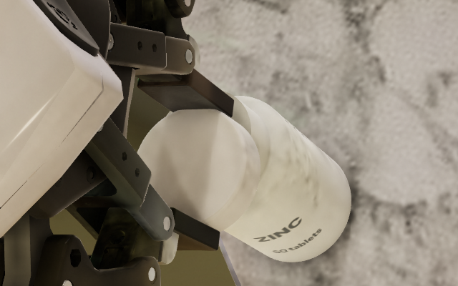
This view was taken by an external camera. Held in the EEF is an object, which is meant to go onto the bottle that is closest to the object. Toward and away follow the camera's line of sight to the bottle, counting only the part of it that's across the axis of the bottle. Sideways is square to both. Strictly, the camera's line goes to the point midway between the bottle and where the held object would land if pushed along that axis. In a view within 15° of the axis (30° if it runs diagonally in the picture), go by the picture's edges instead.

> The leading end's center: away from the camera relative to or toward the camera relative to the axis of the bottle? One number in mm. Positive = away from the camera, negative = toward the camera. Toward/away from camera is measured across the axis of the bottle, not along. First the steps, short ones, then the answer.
Leading end at (203, 176), bottle at (202, 139)
Gap along the axis ≈ 4.6 mm
Pushed straight on, it lands at (208, 179)
Its miss has a component of 27.8 px toward the camera
Scale that way ≈ 2.23 px/mm
Offset = 27.8 / 2.23 = 12.5 mm
So: -12.5
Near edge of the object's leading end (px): (248, 207)
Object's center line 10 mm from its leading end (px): (190, 168)
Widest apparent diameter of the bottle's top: 107 px
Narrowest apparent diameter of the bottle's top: 89 px
